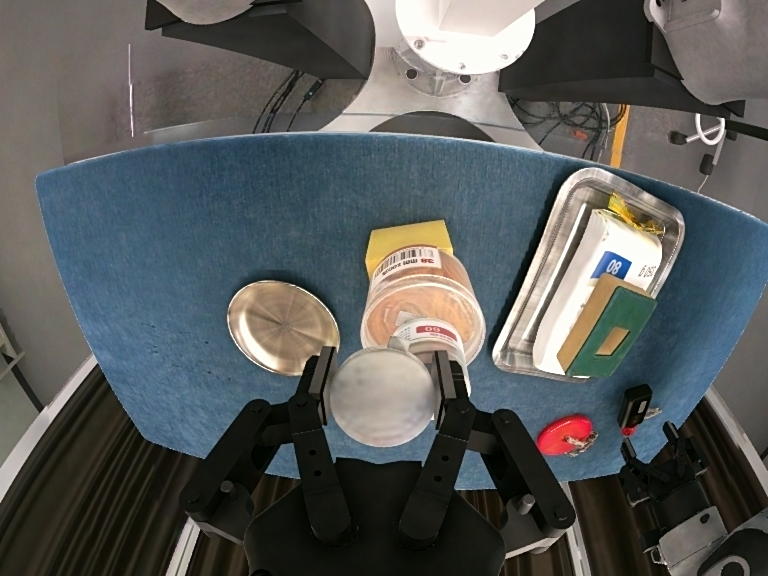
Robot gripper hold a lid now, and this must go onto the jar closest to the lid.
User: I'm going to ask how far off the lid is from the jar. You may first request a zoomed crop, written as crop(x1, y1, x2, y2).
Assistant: crop(270, 230, 580, 540)
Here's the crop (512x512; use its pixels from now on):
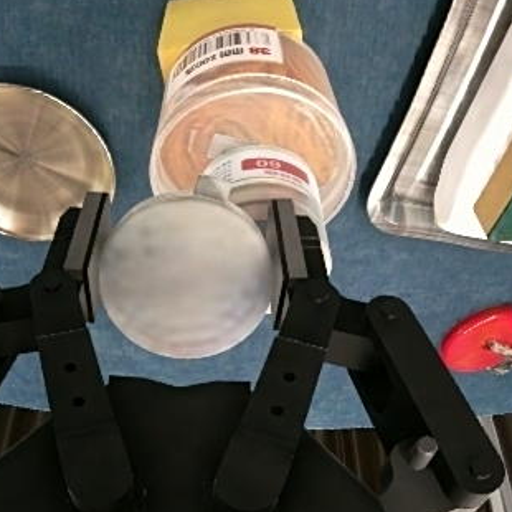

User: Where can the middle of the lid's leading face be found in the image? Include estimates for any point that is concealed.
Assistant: (186, 271)

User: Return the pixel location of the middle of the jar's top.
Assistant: (262, 271)

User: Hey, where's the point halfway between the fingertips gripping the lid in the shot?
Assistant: (188, 225)

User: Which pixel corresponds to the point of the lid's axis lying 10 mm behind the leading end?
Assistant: (185, 282)

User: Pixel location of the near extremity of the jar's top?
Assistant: (265, 219)

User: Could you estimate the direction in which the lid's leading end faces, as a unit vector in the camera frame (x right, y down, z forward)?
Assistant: [0.03, -0.04, 1.00]

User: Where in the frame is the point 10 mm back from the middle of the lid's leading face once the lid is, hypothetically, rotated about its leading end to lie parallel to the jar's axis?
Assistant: (184, 295)

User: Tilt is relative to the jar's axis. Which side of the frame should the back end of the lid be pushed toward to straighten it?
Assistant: Left

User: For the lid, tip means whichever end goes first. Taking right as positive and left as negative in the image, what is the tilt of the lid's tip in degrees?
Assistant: -2°

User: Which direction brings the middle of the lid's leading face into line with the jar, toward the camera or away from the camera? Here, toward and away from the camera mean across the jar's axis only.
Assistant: Away

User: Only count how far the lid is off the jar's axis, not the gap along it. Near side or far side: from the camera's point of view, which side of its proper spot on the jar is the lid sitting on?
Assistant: Near side

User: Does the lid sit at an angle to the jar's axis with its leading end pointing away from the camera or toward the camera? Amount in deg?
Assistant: Away, 27°
